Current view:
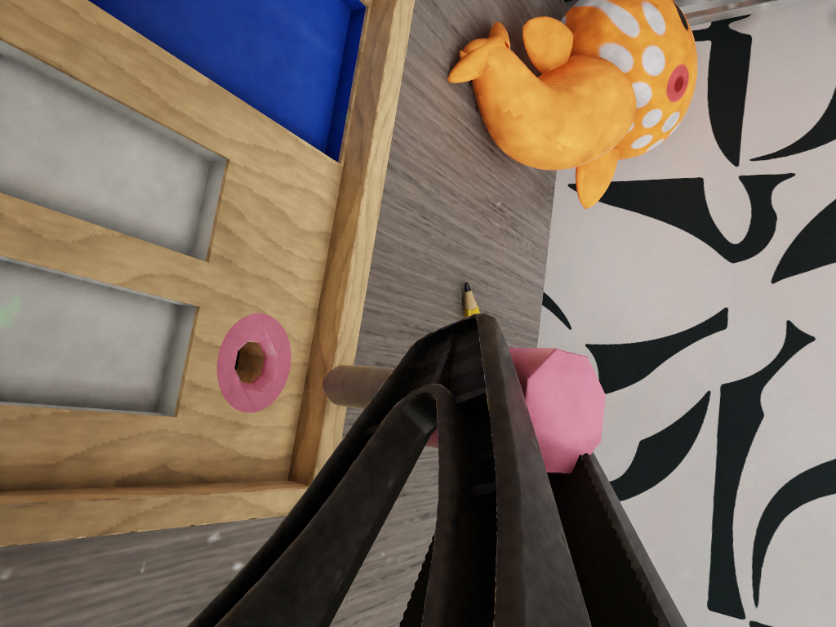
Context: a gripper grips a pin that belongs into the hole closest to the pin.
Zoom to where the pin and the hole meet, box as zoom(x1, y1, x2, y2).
zoom(170, 190, 430, 450)
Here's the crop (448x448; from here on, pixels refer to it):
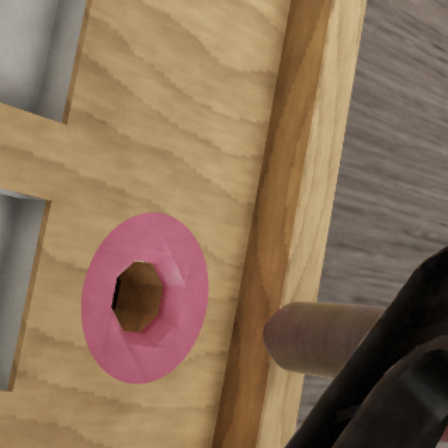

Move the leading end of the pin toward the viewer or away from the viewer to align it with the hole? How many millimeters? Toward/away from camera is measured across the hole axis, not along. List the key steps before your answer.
Leading end at [281, 334], hole at [148, 298]
Gap along the axis ≈ 22.9 mm
Pushed straight in, it lands at [141, 313]
Its miss has a component of 4.6 px toward the viewer
Scale that way ≈ 5.73 px/mm
Offset = 4.6 / 5.73 = 0.8 mm
Final answer: 0.8 mm away

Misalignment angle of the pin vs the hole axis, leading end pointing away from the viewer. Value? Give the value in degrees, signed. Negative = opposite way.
+23
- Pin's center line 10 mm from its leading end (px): [325, 340]
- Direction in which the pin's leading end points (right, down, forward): [-0.59, 0.03, 0.81]
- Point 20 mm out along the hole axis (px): [269, 315]
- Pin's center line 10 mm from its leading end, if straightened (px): [351, 345]
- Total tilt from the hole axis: 23°
